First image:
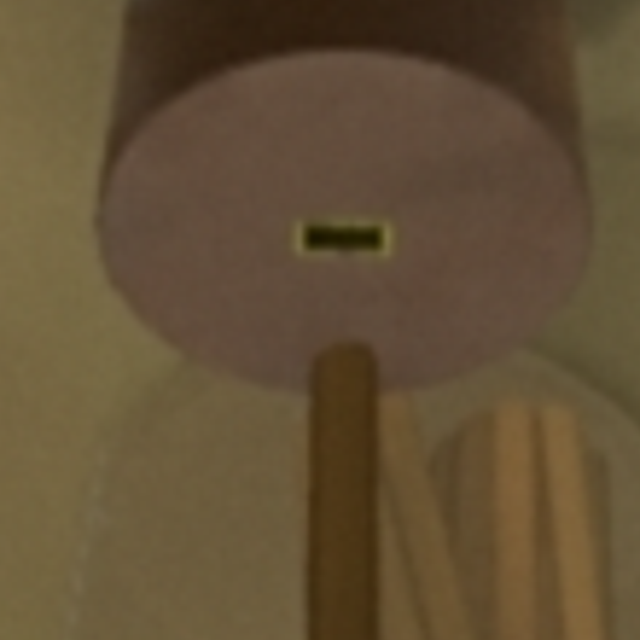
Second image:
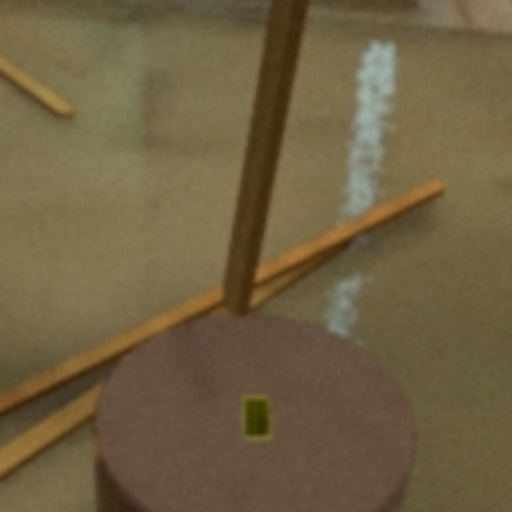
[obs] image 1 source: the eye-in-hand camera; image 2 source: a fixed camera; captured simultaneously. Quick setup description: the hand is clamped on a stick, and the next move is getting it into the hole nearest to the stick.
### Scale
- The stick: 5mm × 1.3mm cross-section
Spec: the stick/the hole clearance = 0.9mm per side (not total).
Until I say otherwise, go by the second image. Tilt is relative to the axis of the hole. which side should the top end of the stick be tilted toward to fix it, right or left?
left

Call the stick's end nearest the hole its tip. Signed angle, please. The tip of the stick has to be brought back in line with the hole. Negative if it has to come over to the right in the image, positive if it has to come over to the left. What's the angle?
-5°

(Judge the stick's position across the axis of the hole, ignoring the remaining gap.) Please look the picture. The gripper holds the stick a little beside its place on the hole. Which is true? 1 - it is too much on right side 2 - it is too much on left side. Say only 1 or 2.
2

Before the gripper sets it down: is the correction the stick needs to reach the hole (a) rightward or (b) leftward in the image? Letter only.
a

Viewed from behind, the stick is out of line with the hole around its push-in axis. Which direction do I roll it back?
Clockwise

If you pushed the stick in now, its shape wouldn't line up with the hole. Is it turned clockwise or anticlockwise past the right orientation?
It's turned anticlockwise past it.
